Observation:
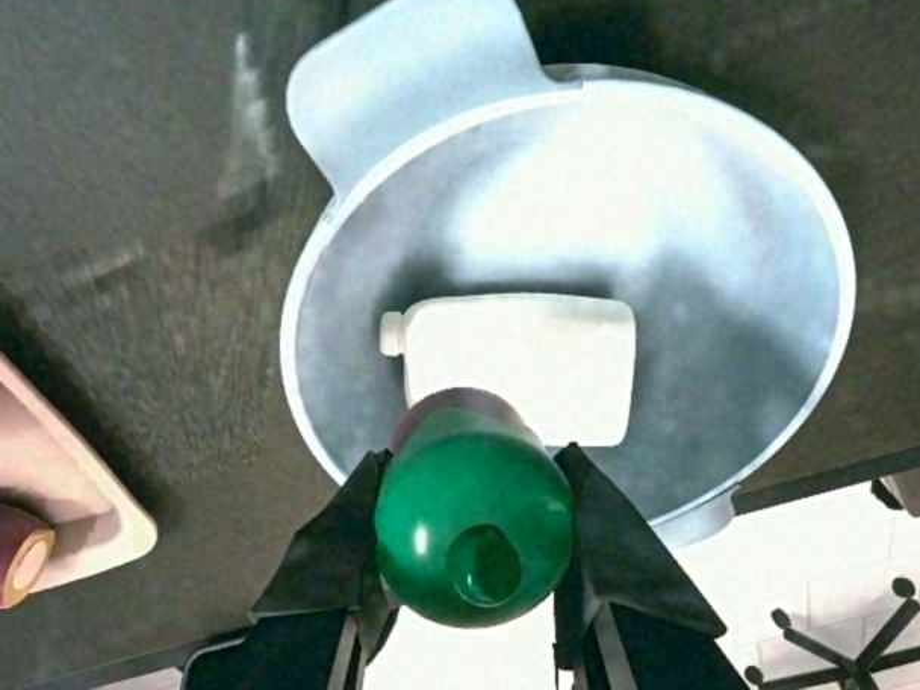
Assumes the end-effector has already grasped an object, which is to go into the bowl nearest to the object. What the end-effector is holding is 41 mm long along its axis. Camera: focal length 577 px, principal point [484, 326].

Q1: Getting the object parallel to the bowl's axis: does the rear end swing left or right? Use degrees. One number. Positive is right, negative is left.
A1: -6
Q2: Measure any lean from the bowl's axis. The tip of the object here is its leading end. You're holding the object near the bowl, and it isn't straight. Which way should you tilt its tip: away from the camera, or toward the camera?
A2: toward
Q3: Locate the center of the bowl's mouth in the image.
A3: [571, 378]
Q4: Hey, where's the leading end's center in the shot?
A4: [461, 453]
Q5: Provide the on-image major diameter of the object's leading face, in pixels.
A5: 143 px
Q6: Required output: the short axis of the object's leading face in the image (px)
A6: 132 px
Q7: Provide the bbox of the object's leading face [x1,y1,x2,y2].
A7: [389, 385, 531, 519]
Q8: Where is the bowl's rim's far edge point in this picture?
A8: [588, 537]
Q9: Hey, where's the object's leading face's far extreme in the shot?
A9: [477, 516]
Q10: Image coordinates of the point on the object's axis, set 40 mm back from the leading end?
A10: [485, 584]
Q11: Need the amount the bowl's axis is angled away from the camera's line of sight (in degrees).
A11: 42°
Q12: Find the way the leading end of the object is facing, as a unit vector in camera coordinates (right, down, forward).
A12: [-0.11, -0.19, 0.97]
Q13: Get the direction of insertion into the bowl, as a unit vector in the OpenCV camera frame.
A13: [-0.08, -0.57, 0.82]
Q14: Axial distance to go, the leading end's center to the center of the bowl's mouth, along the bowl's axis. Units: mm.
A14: 17 mm
